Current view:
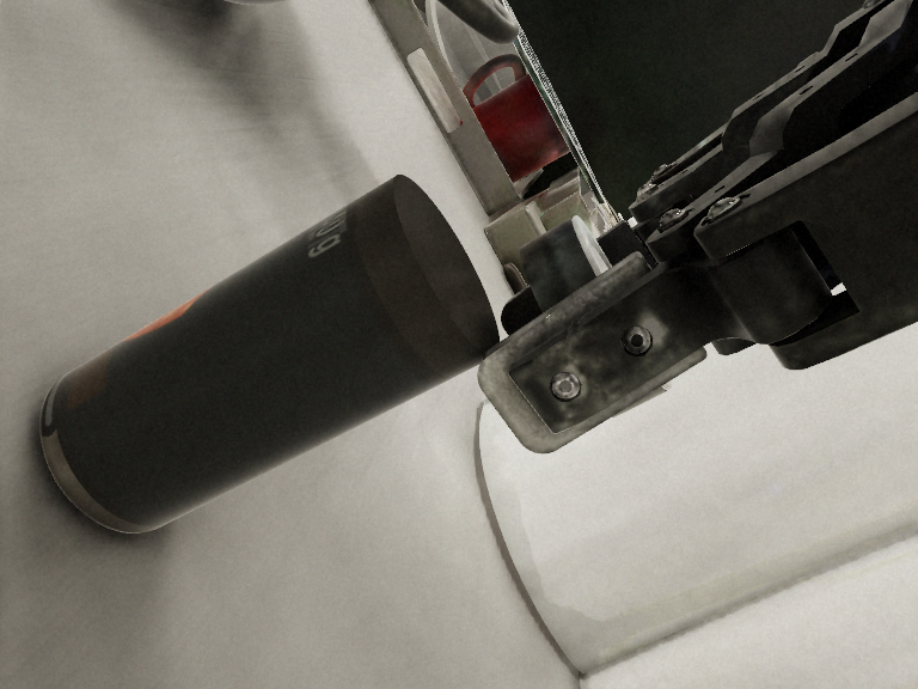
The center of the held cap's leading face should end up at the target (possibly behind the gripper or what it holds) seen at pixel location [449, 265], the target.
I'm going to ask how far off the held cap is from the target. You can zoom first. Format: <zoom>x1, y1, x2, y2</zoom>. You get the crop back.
<zoom>250, 50, 810, 610</zoom>
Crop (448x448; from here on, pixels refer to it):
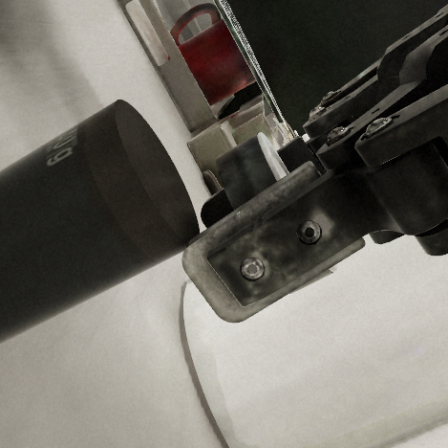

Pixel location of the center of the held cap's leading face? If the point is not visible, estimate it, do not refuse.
(255, 224)

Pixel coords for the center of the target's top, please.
(159, 171)

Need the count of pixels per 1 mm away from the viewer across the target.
1.0

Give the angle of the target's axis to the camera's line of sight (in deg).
77

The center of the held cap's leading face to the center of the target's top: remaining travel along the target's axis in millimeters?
13 mm

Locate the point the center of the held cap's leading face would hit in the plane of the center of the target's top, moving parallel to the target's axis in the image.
(211, 246)

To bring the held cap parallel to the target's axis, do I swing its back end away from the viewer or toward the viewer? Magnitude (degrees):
0°

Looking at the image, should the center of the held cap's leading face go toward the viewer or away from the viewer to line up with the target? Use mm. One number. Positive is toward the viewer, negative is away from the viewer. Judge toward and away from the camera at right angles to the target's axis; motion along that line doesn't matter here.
+13

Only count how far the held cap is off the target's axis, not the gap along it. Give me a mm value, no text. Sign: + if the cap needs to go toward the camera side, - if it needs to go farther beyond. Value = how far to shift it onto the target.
13

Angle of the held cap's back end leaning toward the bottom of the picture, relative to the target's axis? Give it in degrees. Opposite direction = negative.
-1

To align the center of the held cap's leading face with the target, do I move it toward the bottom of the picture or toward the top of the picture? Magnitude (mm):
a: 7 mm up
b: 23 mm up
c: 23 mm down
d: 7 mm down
b
